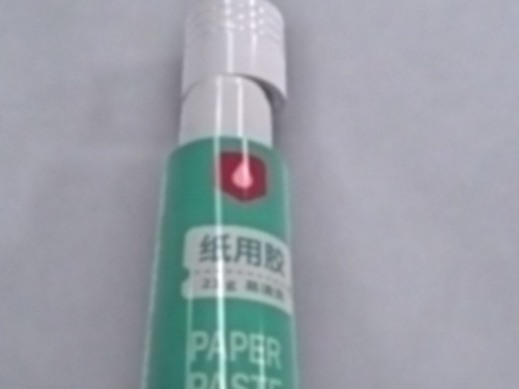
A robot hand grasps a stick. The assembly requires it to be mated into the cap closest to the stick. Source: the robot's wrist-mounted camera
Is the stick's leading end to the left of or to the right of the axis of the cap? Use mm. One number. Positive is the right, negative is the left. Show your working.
Leading end at (226, 101), cap at (233, 105)
Gap along the axis ≈ 4.9 mm
Pushed straight in, it lands at (227, 83)
Its miss has a component of 7.2 px to the left
Scale that way ≈ 4.26 px/mm
Offset = 7.2 / 4.26 = 1.7 mm
So: -1.7
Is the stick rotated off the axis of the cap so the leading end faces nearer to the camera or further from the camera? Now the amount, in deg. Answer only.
further, 7°
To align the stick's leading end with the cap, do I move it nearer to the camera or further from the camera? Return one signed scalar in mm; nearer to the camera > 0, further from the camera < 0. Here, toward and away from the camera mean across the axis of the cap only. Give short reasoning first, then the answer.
Leading end at (226, 101), cap at (233, 105)
Gap along the axis ≈ 4.9 mm
Pushed straight in, it lands at (227, 83)
Its miss has a component of 21.8 px nearer to the camera
Scale that way ≈ 2.41 px/mm
Offset = 21.8 / 2.41 = 9.0 mm
So: -9.0
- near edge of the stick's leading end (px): (226, 74)
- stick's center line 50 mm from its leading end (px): (221, 321)
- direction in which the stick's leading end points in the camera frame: [0.02, -0.80, 0.60]
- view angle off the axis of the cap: 57°
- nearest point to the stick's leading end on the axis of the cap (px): (233, 122)
